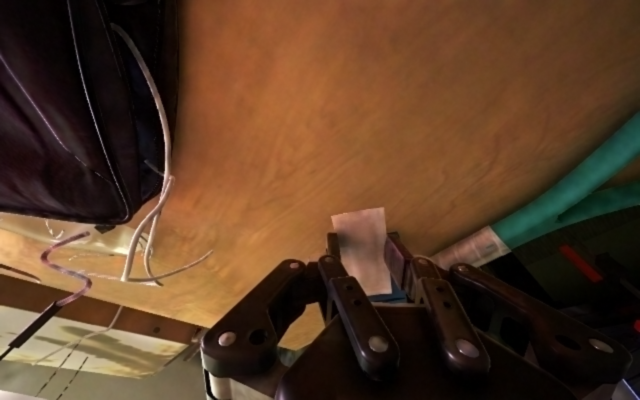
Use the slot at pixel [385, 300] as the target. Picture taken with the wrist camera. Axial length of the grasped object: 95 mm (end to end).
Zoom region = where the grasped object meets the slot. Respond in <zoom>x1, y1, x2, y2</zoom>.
<zoom>320, 170, 470, 320</zoom>
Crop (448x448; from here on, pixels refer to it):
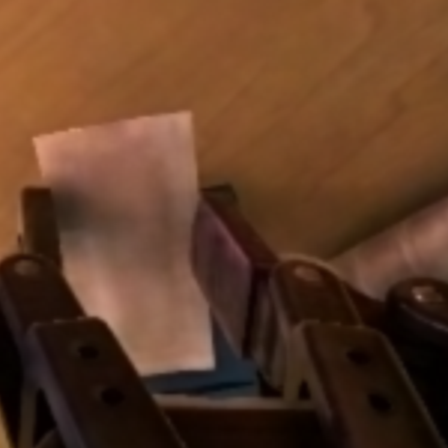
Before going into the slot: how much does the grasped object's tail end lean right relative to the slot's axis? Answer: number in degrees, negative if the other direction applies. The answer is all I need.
4
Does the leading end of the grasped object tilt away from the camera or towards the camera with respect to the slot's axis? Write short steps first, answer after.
If it were straight, the grasped object would be seen about 27° from end-on
It's seen about 33° from end-on
Its tail end leans 33 - 27 = 6° away from the camera, so its leading end points towards the camera
So: Towards
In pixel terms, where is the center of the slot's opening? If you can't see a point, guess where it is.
(196, 391)
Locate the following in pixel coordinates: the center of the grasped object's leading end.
(154, 374)
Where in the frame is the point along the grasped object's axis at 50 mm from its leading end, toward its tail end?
(134, 261)
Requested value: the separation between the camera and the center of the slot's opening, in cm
23.8 cm
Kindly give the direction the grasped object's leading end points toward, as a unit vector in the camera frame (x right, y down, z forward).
[0.22, 0.82, 0.53]
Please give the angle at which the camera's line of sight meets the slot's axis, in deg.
25 degrees
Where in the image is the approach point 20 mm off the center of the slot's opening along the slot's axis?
(189, 359)
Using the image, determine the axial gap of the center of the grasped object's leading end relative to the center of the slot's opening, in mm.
14.2 mm
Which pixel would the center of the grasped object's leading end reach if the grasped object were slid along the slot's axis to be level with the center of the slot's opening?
(160, 396)
